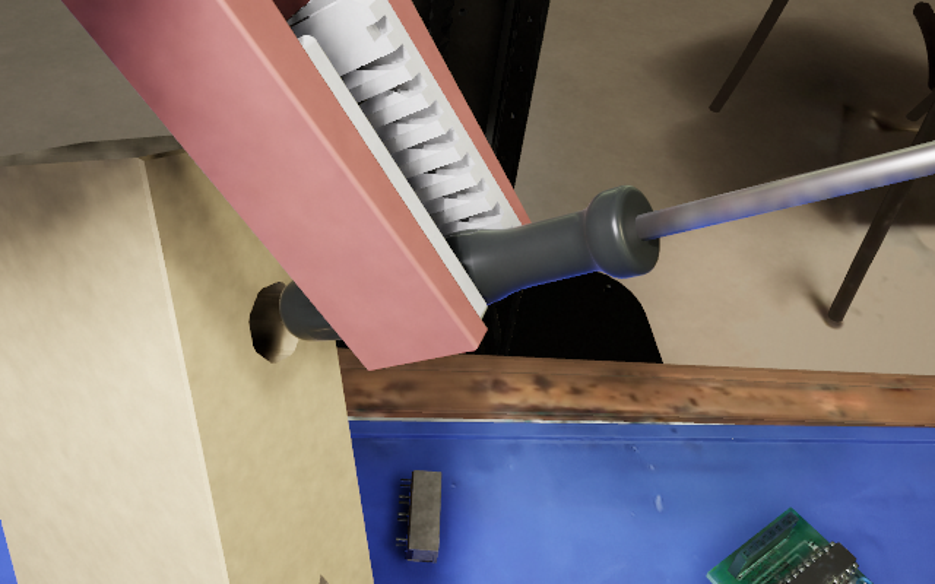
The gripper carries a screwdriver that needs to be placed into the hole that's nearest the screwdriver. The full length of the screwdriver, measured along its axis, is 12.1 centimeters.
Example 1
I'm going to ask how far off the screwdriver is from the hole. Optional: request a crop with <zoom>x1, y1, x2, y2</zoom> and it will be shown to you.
<zoom>200, 230, 380, 410</zoom>
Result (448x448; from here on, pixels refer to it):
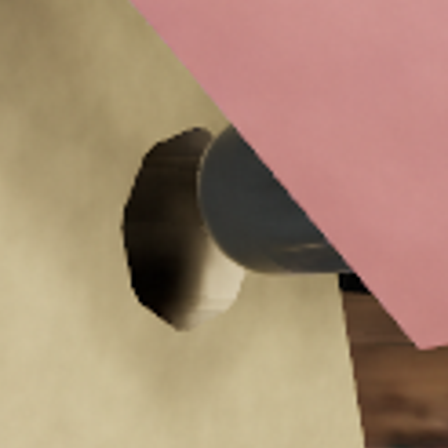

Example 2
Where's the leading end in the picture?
[241, 201]

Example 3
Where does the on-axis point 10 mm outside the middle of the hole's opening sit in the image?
[317, 235]

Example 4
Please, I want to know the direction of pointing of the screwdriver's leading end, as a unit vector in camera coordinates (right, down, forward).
[-0.79, 0.18, 0.59]

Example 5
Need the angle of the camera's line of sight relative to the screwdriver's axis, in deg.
44°

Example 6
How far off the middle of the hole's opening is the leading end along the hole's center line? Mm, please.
5.4 mm

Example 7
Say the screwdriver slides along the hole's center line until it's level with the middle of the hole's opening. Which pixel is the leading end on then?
[174, 198]

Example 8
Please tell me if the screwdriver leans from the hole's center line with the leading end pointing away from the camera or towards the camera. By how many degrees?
Away, 8°

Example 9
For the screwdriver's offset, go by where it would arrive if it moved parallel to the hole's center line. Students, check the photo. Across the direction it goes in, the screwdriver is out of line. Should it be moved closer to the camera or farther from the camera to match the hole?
Farther

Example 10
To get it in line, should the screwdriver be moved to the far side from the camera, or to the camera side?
To the far side from the camera, 1.8 mm.
